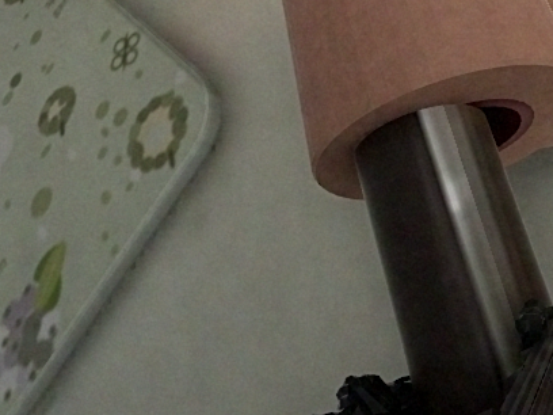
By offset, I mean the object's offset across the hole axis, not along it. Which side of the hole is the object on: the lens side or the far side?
the lens side
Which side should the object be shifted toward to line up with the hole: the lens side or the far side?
the far side
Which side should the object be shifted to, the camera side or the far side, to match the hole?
The far side, 5 mm.
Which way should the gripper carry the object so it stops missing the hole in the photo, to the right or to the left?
It should carry it to the right.
